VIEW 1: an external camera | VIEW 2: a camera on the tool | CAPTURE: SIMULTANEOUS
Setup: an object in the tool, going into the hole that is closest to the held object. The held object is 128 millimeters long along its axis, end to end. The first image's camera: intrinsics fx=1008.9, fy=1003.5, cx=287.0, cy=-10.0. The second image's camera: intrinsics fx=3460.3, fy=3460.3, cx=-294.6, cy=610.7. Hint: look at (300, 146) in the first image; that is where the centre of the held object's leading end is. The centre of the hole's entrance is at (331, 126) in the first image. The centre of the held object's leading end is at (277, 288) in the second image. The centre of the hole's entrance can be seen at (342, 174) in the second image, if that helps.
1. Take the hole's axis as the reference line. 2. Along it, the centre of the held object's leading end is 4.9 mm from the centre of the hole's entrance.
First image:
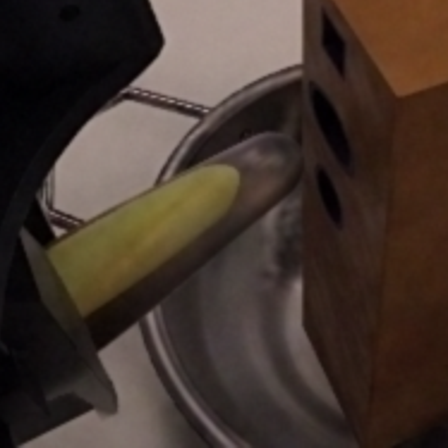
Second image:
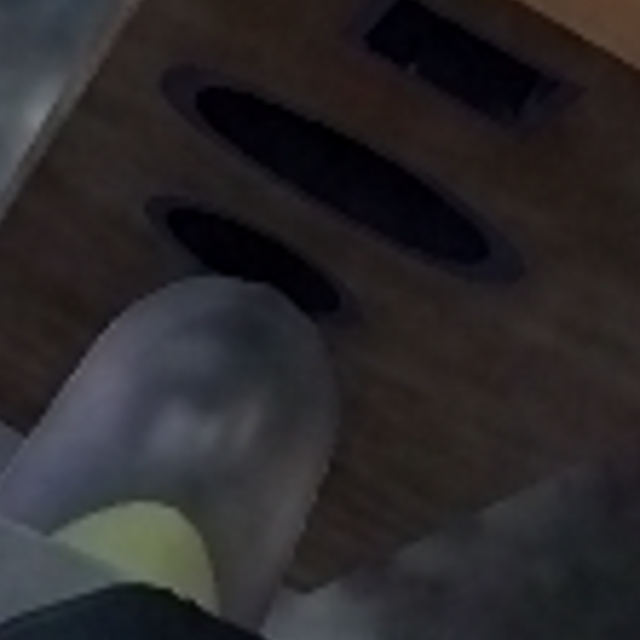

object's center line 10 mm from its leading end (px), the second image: (155, 498)
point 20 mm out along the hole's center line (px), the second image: (104, 600)
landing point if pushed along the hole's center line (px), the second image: (333, 187)
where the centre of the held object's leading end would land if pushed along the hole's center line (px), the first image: (331, 136)

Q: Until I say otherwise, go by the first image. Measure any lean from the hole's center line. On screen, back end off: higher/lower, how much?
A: Lower, 14°

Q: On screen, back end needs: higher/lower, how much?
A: Higher, 14°

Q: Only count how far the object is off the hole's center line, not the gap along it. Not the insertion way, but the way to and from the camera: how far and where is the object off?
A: 2 mm too far from the camera

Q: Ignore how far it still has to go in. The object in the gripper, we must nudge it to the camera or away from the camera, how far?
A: To the camera, 2 mm.

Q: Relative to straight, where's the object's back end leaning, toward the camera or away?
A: It's leaning away from the camera.

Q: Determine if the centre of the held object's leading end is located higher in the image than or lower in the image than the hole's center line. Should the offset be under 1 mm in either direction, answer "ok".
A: lower

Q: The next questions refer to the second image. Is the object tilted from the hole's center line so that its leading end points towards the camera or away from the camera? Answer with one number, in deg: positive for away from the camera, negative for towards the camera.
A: -22

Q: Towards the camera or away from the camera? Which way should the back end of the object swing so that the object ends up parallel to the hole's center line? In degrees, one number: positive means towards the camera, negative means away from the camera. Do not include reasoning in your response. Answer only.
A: 22

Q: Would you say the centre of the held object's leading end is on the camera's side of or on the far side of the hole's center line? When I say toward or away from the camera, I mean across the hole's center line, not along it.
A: far side

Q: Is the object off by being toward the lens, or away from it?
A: Away from the lens, 2 mm.
